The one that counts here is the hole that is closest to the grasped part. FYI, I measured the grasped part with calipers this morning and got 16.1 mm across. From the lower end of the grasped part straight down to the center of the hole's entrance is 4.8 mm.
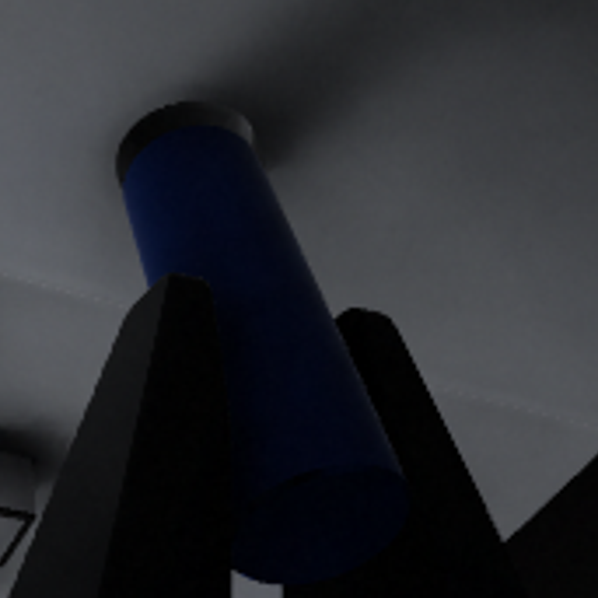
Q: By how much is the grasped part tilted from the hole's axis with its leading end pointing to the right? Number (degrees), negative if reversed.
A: -3.9

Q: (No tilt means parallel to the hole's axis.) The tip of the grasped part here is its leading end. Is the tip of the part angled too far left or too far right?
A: Too far left
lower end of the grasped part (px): (192,182)
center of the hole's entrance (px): (188,161)
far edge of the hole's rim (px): (201,214)
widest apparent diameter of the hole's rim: 142 px
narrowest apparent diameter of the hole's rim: 112 px
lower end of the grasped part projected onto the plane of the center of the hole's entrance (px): (185,158)
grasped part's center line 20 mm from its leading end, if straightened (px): (222,303)
